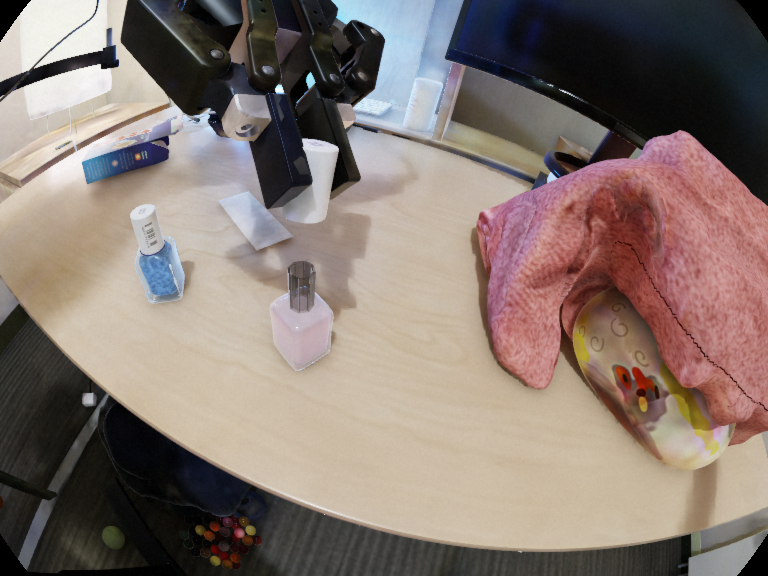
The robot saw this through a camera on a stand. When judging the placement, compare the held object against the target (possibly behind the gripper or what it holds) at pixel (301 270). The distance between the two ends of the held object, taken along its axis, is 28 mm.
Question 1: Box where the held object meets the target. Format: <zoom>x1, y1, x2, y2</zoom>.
<zoom>160, 140, 380, 360</zoom>
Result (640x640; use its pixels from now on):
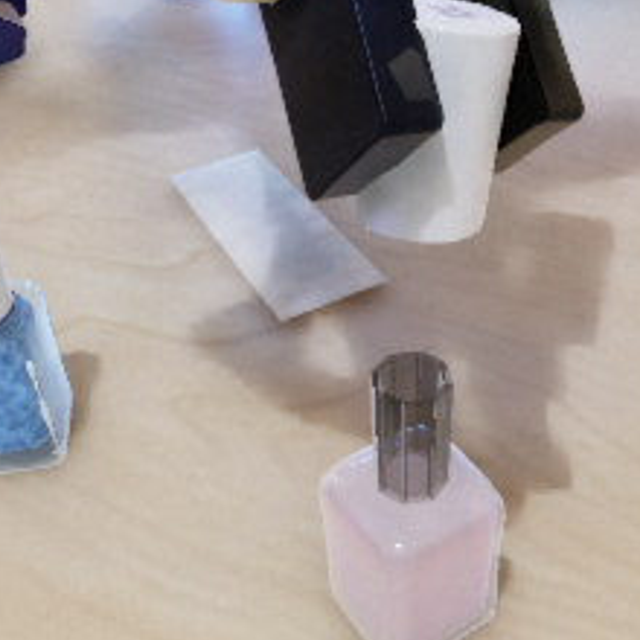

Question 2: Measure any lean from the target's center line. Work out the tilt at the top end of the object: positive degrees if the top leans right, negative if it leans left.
+5°

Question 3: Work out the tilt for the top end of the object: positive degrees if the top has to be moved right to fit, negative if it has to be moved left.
-5°

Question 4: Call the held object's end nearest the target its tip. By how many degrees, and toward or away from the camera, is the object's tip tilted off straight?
8 degrees, toward the camera.

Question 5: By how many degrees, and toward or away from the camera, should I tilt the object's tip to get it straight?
8 degrees, away from the camera.

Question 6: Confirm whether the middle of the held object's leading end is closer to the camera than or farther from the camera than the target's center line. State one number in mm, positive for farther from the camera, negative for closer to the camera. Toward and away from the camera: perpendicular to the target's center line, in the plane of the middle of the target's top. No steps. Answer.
-4.9

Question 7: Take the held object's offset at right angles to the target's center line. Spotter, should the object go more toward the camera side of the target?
No
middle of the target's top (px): (411, 378)
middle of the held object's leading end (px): (416, 213)
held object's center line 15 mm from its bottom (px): (434, 106)
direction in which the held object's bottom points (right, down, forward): [-0.25, 0.78, 0.57]
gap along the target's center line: 34.1 mm
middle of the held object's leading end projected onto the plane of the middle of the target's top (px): (411, 399)
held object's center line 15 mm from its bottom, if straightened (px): (422, 111)
